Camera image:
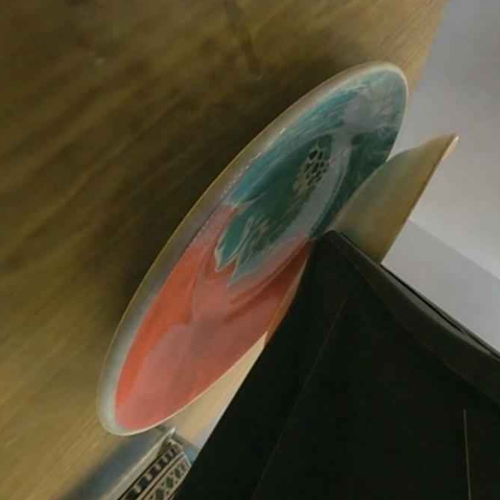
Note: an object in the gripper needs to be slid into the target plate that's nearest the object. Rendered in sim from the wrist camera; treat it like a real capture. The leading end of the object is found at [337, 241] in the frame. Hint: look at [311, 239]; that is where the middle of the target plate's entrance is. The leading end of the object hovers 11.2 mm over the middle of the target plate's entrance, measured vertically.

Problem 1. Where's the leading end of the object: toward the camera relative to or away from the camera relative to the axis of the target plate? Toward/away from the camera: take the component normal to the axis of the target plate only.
Away

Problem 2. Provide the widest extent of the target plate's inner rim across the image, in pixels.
426 px

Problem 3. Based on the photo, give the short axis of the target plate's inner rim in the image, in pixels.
113 px

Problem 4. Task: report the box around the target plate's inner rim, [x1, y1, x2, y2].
[124, 74, 402, 414]

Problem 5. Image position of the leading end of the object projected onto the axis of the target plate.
[325, 250]

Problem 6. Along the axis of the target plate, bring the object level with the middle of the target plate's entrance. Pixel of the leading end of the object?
[325, 232]

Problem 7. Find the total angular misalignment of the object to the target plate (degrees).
0 degrees
